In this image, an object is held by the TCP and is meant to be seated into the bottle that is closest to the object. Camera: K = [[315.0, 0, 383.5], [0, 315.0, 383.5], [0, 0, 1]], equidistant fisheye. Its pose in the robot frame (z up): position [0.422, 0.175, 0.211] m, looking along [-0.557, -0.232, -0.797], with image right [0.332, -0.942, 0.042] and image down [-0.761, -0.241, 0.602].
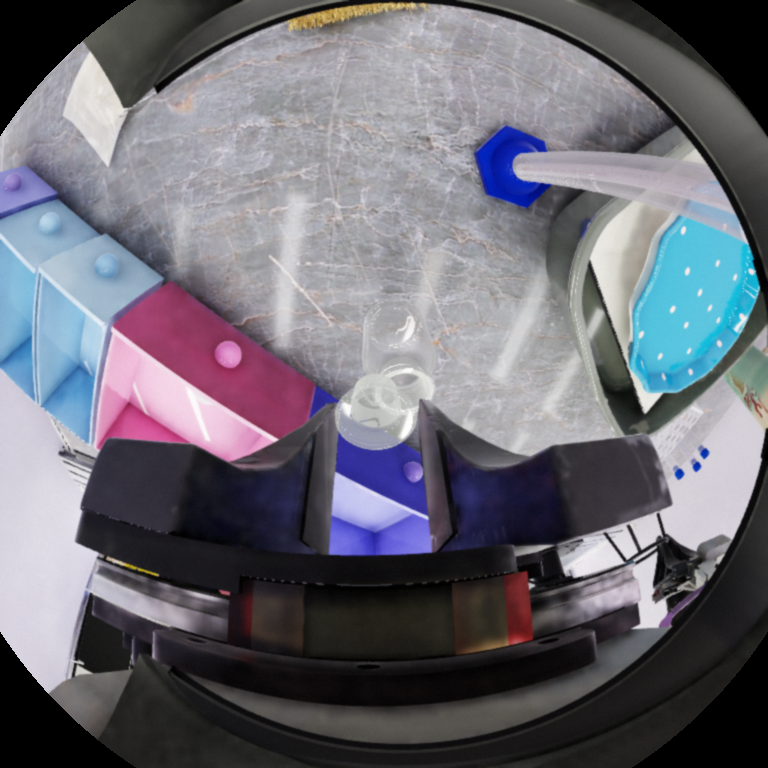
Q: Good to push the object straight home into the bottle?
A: No. Tilt the object's rear end 4° to the far side, pivoting on its leading end. Shift the object 15.1 mm right and 4.8 mm to the far side. Then slide it straight in.
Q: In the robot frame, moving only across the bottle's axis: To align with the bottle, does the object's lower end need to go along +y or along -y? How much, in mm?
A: -y, 15.7 mm
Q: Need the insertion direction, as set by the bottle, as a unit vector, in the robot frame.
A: [0.00, 0.00, -1.00]
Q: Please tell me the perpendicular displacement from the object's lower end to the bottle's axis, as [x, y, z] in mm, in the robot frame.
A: [1.8, -15.7, 0.0]
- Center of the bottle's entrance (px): (404, 393)
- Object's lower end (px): (375, 392)
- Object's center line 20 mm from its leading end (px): (375, 416)
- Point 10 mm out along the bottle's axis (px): (406, 405)
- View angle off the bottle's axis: 39°
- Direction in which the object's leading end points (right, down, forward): [-0.03, -0.54, 0.84]
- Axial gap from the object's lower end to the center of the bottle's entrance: 2.9 mm
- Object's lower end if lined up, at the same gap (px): (405, 396)
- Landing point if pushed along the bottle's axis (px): (375, 388)
